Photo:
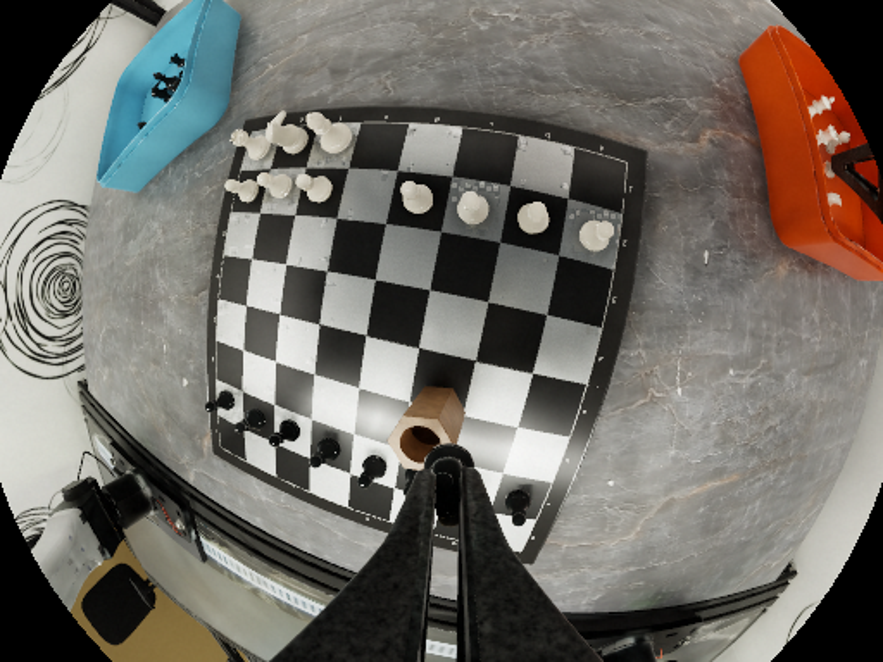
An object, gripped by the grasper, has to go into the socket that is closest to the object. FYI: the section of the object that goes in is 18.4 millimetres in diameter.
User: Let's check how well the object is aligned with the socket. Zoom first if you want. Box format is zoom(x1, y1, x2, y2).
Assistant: zoom(410, 350, 590, 530)
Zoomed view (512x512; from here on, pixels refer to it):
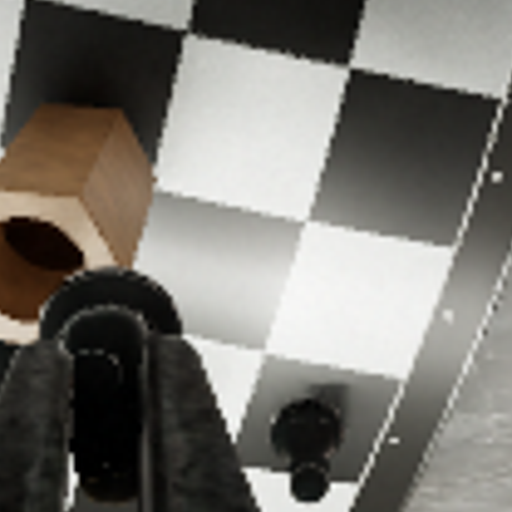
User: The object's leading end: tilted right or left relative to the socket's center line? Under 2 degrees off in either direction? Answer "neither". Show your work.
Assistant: Leading end at (110, 321)
30 mm back along its center line: (105, 469)
If it were straight, that would be at (66, 464)
The difference has a component of 38.0 px right
At about 9.85 px/mm, that's 38.0 / 9.85 = 3.9 mm
Its tail end leans asin(3.9 / 30) = 7° that way, so its leading end points left
So: left
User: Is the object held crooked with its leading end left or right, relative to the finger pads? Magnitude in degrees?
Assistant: 0 degrees
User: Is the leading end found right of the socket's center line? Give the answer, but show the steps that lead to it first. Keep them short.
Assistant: Leading end at (110, 321), socket at (28, 271)
Gap along the axis ≈ 21.1 mm
Pushed straight in, it lands at (131, 251)
Its miss has a component of 88.2 px right
Scale that way ≈ 6.57 px/mm
Offset = 88.2 / 6.57 = 13.4 mm
So: yes
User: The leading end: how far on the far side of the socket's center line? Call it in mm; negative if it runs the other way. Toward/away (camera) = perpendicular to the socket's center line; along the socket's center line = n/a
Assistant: -10.1
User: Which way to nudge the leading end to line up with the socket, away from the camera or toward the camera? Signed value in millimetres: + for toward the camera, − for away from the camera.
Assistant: -10.1
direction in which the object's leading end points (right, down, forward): [0.04, -0.14, 0.99]
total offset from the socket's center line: 16.8 mm
